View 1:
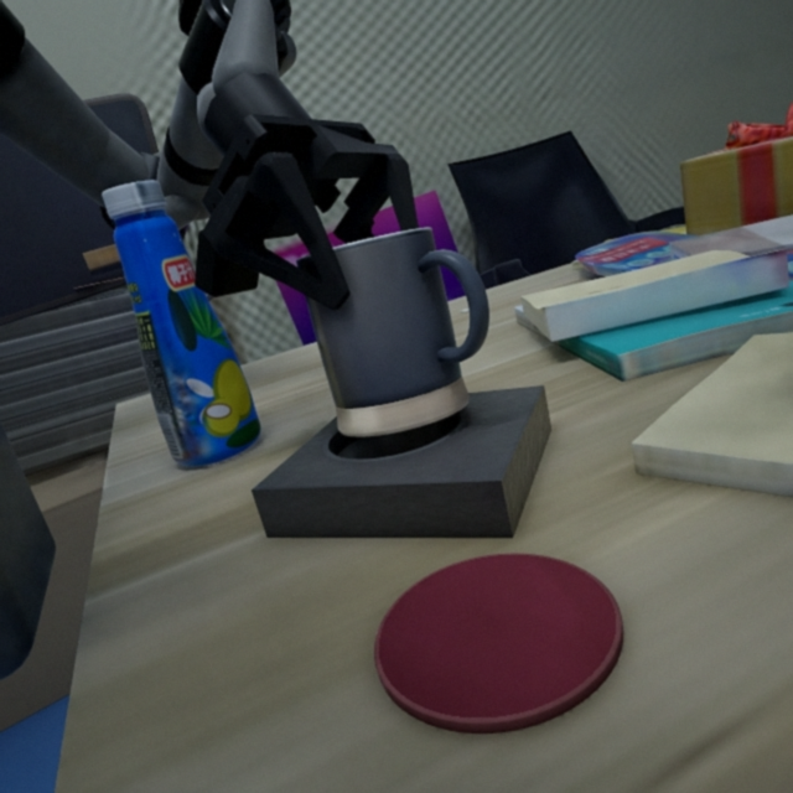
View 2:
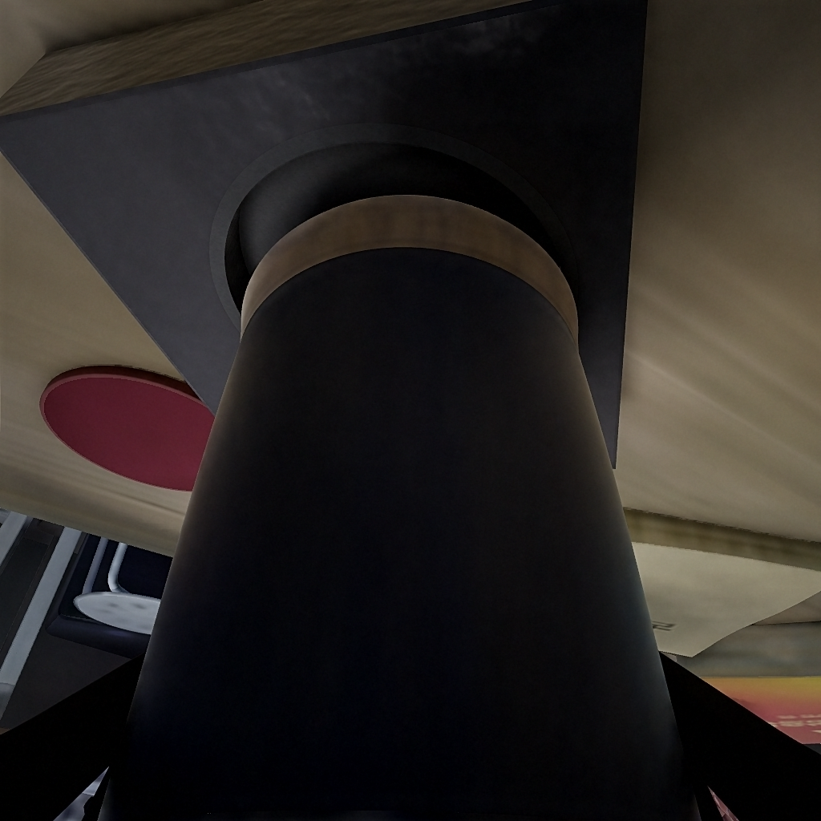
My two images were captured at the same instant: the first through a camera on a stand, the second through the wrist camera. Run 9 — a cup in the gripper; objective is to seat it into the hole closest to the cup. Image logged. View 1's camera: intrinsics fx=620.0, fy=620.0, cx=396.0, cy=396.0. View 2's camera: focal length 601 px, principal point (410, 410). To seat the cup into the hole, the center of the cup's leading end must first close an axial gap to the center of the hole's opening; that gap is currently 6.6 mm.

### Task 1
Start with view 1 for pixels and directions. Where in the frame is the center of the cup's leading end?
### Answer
(404, 416)

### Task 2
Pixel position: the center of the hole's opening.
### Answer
(394, 429)

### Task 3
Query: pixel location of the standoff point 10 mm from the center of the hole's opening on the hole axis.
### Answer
(390, 414)

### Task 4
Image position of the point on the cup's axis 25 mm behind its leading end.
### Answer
(394, 377)

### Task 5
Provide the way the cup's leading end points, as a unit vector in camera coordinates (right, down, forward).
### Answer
[0.24, 0.95, 0.18]

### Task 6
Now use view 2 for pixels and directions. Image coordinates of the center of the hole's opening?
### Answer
(392, 303)

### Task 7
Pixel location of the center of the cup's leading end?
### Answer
(409, 341)

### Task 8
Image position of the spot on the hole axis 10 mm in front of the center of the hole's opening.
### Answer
(387, 332)

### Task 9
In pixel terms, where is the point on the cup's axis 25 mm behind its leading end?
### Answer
(408, 418)

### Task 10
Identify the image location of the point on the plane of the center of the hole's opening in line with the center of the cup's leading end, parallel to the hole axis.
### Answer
(412, 322)

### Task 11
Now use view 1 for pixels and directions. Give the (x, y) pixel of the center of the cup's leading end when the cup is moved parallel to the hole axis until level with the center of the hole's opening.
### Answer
(407, 426)

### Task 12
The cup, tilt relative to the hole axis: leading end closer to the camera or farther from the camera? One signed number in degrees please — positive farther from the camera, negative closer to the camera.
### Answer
-6

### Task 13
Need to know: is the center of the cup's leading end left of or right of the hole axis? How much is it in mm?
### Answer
8 mm right

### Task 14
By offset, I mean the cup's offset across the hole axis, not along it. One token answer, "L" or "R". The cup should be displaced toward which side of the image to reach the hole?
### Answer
L

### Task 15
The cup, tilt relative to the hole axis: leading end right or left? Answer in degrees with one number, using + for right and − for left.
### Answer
0
